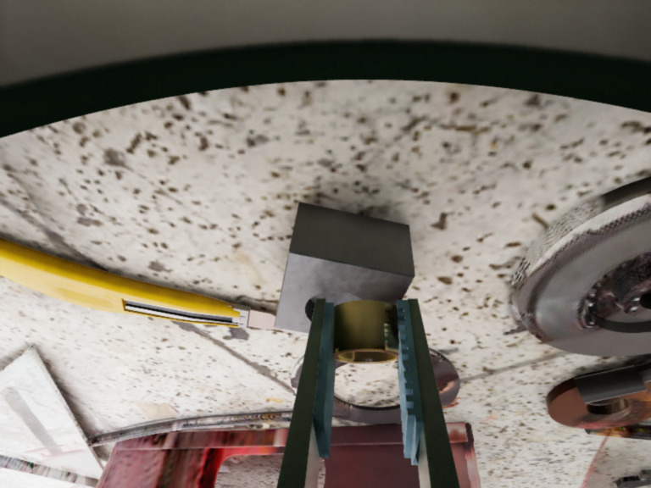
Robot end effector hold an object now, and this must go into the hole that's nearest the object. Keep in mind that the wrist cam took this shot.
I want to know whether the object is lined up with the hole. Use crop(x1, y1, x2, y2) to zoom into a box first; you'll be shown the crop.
crop(240, 150, 470, 380)
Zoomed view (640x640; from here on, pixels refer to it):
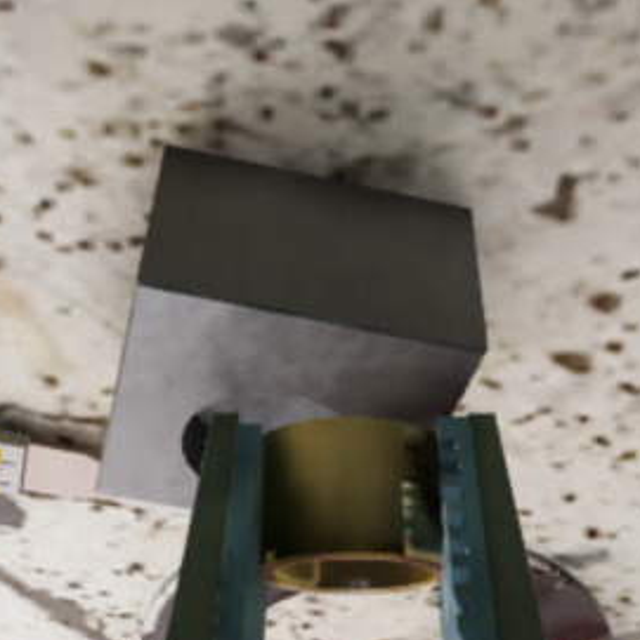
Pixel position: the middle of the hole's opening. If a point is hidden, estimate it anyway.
(271, 450)
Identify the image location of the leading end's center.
(351, 448)
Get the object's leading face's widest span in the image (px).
191
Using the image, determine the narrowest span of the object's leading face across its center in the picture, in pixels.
59
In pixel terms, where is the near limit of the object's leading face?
(358, 416)
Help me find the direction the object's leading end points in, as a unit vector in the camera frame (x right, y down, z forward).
[0.03, -0.88, 0.47]
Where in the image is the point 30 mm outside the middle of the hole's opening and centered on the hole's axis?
(258, 631)
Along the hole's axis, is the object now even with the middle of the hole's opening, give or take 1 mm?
no
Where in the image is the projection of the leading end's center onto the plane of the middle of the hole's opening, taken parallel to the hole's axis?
(352, 396)
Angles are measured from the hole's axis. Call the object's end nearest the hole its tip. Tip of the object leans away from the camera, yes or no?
No
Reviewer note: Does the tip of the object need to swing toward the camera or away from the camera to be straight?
The tip needs to swing 20° away from the camera.
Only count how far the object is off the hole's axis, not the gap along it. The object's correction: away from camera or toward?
Away from the camera.
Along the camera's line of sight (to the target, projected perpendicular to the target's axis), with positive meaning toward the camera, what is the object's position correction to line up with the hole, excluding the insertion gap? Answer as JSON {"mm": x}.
{"mm": -13.5}
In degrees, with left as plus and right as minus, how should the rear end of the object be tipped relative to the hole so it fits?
+2°
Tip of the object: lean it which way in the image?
Right
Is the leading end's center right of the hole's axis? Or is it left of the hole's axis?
right
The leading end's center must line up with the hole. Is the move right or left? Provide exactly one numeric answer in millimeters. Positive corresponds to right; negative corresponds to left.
-11.6
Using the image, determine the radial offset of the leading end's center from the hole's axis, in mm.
17.8
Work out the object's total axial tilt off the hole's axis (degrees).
20
